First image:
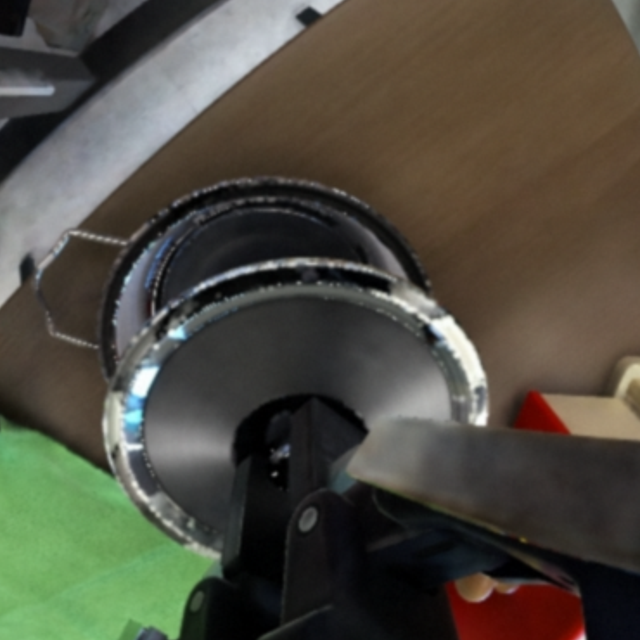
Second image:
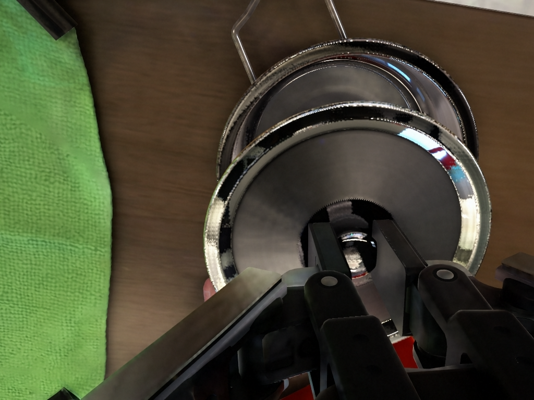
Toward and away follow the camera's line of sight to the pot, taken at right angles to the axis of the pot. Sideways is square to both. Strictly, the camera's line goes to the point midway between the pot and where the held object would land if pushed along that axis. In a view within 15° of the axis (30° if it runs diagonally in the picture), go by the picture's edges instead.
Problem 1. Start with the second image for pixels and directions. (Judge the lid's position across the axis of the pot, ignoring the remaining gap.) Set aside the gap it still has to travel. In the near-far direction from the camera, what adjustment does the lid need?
Move it nearer the camera.
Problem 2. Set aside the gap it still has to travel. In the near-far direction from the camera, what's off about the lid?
It's too far from the camera.
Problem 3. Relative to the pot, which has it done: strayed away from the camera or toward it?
away
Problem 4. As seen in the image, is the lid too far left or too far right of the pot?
Too far left
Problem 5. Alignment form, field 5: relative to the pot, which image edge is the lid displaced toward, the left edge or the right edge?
Left edge
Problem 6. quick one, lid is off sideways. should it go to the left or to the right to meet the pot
to the right
